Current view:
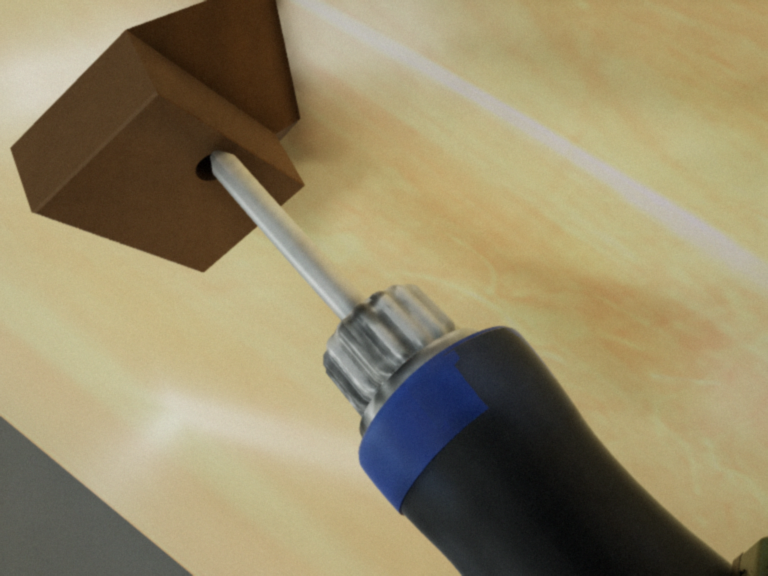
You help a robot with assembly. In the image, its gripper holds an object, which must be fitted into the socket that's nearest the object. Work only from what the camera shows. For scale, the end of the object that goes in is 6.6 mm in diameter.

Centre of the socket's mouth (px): (213, 167)
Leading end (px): (216, 155)
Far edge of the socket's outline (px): (219, 178)
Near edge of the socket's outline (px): (207, 155)
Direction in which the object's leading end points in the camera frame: [-0.60, -0.67, 0.44]
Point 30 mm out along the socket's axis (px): (263, 265)
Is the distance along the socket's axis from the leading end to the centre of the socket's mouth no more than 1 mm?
Yes
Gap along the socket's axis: 0.9 mm
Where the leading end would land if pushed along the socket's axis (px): (214, 152)
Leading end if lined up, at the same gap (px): (215, 169)
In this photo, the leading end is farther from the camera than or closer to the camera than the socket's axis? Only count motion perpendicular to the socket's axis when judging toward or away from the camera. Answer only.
Closer
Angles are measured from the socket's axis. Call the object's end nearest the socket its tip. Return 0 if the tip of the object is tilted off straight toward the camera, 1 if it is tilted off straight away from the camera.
1
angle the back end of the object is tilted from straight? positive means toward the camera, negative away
+2°
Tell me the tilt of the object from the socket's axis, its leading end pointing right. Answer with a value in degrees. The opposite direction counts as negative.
-9
